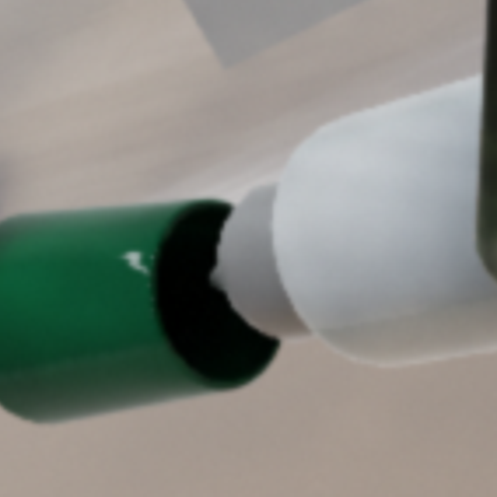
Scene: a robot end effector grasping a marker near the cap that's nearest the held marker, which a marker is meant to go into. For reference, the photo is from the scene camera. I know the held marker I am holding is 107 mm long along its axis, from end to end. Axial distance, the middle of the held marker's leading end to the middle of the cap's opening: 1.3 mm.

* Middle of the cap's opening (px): (222, 294)
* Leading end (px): (214, 279)
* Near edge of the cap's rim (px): (156, 303)
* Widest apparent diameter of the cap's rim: 175 px
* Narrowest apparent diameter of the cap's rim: 125 px
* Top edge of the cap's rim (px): (209, 206)
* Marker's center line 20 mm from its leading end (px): (405, 234)
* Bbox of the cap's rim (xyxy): [156, 207, 283, 381]
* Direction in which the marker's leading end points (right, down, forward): [-0.75, 0.10, 0.65]
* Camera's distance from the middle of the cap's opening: 13.0 cm
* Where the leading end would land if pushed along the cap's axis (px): (202, 281)
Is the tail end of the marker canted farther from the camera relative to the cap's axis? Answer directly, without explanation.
No
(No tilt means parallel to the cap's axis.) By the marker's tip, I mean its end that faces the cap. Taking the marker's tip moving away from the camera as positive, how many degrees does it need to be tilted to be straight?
-3°
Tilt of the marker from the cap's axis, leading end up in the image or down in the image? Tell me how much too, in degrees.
Down, 3°
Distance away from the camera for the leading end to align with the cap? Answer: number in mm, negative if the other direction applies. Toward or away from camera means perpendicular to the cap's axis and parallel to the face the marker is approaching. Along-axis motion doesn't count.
1.9
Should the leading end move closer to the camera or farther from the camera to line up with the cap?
Farther
